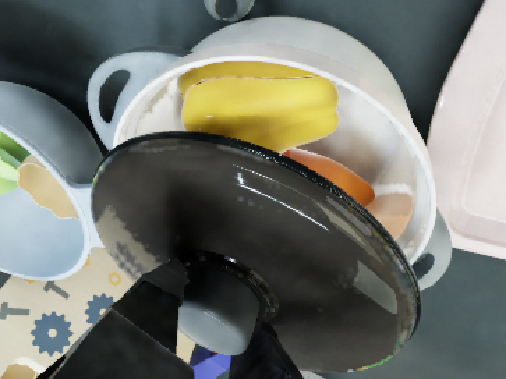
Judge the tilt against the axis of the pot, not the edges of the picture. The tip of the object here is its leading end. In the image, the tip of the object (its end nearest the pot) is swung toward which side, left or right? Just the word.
right
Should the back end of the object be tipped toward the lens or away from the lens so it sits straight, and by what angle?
Toward the lens, 8°
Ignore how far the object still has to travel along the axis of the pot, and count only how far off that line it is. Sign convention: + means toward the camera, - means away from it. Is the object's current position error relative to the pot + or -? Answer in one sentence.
The error is -.
